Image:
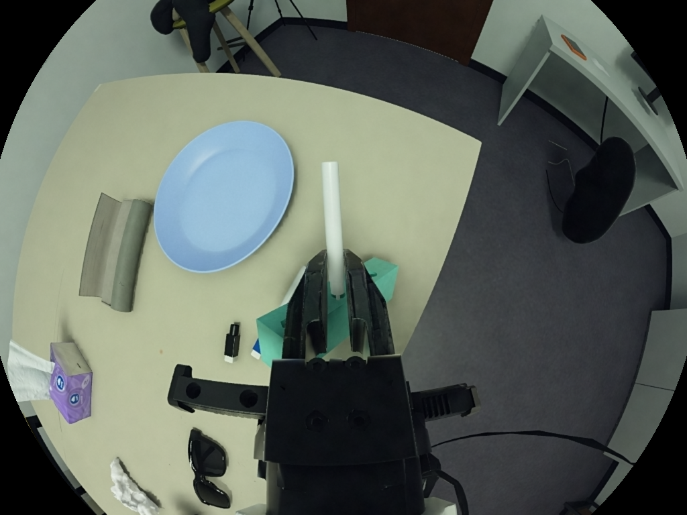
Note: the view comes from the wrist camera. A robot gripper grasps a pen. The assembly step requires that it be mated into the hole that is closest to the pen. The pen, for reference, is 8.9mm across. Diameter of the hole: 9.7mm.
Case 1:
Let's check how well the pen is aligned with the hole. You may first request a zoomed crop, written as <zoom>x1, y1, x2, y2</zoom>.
<zoom>290, 250, 390, 350</zoom>
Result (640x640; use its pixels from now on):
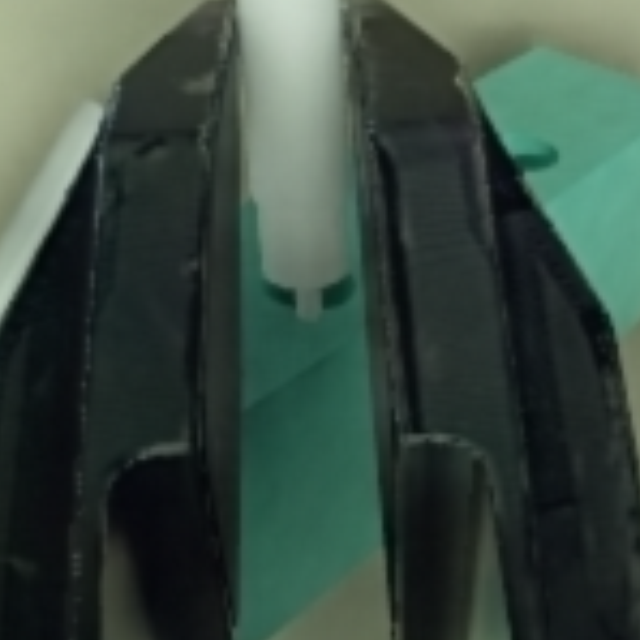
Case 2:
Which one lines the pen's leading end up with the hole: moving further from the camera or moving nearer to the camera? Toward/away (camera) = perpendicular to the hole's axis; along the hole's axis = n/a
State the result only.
Further
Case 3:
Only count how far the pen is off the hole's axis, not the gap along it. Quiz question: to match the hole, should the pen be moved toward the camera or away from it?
Away from it
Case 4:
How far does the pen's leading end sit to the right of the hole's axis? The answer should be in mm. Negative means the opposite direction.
1
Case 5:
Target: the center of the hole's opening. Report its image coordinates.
(306, 283)
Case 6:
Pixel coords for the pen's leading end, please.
(309, 319)
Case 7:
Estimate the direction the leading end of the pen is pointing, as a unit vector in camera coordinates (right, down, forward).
[0.05, 0.93, 0.38]
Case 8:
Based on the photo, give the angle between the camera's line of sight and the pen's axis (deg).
58.0 degrees
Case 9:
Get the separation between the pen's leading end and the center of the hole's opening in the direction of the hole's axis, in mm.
2 mm
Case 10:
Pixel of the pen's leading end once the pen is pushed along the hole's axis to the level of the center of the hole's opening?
(308, 334)
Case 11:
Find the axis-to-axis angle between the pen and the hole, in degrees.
8.1 degrees
